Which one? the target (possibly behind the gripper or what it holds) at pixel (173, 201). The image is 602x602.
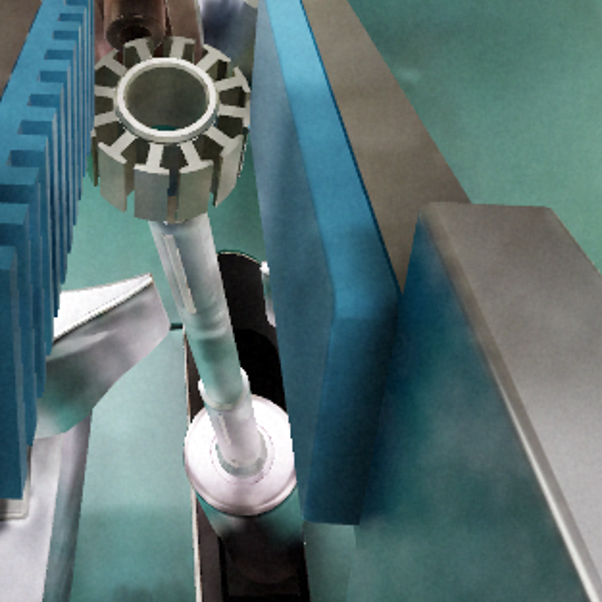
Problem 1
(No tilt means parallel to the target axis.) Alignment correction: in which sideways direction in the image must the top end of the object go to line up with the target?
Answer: Left
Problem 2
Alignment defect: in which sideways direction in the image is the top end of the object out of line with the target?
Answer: Right
